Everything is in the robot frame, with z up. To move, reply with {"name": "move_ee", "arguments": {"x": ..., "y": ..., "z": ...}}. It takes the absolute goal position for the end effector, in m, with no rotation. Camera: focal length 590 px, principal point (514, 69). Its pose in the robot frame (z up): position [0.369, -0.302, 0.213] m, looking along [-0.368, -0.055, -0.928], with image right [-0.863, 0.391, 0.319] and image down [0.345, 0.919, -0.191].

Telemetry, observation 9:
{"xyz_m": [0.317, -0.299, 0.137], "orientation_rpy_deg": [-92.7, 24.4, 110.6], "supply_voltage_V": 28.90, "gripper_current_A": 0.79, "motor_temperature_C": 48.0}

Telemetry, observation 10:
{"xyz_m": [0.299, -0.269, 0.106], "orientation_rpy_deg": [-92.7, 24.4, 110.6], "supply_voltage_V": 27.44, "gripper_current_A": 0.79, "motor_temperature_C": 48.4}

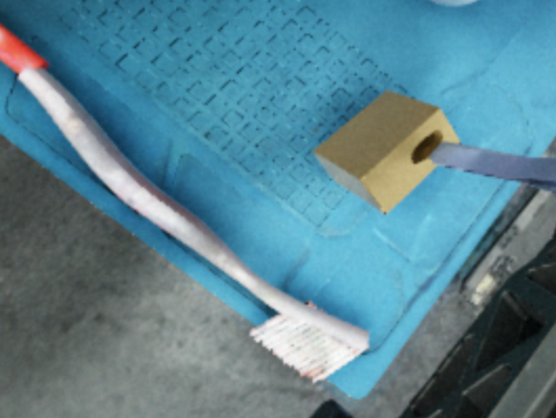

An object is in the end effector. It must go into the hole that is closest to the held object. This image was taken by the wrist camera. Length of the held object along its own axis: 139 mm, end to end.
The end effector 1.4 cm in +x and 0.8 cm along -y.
{"name": "move_ee", "arguments": {"x": 0.313, "y": -0.277, "z": 0.106}}
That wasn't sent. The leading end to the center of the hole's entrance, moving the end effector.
{"name": "move_ee", "arguments": {"x": 0.299, "y": -0.271, "z": 0.096}}
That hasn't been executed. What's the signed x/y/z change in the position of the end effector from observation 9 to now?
[-0.018, 0.030, -0.031]
